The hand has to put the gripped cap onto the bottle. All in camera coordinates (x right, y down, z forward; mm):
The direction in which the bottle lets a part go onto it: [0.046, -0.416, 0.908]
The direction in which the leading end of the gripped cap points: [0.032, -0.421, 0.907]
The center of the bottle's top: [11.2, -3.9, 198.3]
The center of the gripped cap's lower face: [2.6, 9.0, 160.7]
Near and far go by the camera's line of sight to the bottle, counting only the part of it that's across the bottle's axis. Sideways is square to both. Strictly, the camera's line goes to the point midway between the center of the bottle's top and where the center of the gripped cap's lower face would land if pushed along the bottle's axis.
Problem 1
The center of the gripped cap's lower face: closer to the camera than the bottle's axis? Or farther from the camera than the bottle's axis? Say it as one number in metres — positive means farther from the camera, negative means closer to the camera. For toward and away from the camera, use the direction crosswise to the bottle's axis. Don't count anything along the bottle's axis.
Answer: -0.0039

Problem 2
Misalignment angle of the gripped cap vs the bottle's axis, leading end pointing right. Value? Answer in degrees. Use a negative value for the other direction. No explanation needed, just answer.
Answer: -1

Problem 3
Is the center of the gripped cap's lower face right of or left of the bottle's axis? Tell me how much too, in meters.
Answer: left, 0.0067 m
